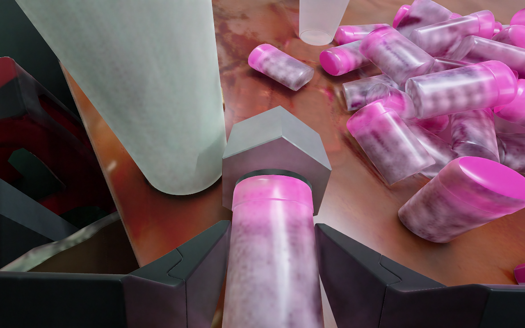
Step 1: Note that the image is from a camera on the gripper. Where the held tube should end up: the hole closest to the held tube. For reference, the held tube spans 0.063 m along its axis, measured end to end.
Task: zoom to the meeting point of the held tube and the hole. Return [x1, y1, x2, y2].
[180, 68, 440, 328]
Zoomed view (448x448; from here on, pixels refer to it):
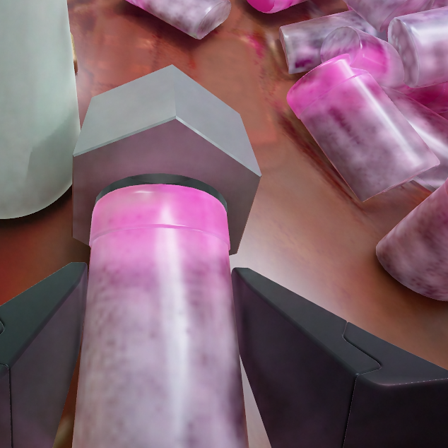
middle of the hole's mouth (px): (160, 208)
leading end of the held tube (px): (159, 200)
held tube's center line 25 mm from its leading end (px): (159, 285)
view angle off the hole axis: 39°
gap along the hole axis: 4.9 mm
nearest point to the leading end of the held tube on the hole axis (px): (160, 219)
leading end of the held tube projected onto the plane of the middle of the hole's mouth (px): (159, 190)
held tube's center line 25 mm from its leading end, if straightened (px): (159, 265)
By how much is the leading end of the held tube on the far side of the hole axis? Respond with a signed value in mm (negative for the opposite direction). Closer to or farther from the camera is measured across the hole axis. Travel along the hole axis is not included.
-7.1
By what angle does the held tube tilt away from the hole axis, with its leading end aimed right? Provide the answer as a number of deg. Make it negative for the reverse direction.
0
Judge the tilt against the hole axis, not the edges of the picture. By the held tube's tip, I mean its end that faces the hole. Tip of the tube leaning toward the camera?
Yes
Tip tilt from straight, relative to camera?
20° toward the camera.
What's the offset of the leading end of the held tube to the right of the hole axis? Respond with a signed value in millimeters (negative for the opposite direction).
-0.4
